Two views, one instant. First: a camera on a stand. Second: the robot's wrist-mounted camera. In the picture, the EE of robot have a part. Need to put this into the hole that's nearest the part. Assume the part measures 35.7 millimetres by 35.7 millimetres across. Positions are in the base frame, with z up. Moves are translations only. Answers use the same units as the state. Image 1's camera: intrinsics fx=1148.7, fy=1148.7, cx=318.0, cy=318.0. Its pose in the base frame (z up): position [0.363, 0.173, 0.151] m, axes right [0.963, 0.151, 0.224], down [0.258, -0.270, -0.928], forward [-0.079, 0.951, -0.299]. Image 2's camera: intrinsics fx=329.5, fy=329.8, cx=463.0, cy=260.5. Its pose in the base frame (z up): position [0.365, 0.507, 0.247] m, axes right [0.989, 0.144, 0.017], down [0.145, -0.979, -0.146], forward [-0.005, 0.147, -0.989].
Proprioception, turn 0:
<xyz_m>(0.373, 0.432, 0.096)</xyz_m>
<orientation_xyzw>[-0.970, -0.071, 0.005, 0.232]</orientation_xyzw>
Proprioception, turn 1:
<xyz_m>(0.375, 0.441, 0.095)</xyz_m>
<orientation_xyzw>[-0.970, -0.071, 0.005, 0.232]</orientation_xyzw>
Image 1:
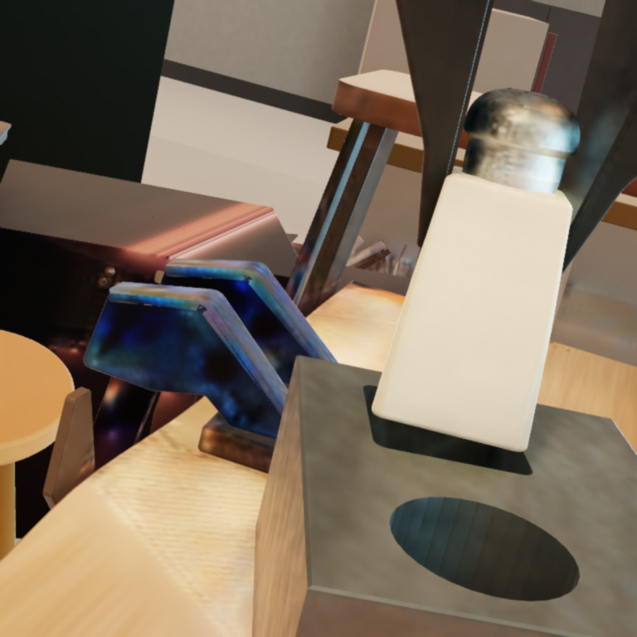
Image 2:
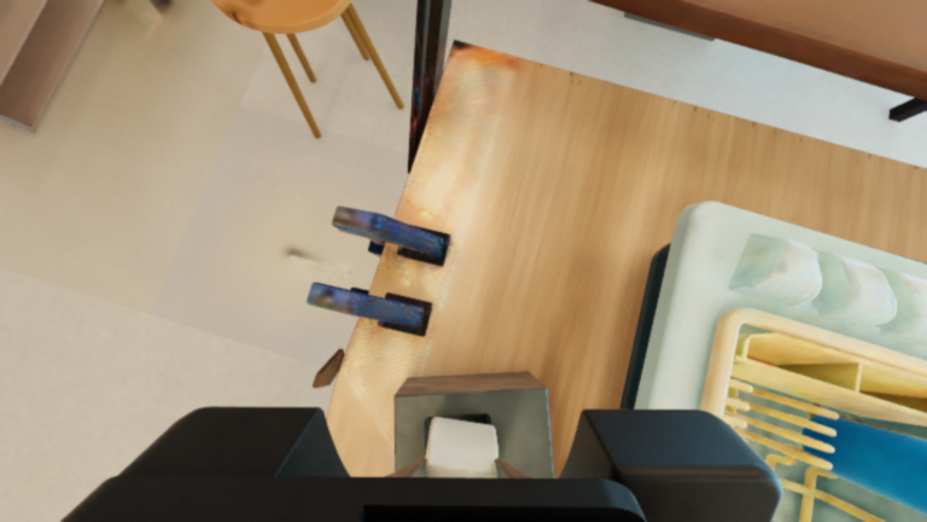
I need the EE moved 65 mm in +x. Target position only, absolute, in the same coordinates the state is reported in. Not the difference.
(0.440, 0.441, 0.095)
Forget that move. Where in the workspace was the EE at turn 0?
(0.373, 0.432, 0.096)
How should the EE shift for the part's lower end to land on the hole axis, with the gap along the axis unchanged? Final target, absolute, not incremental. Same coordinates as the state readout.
(0.375, 0.442, 0.095)
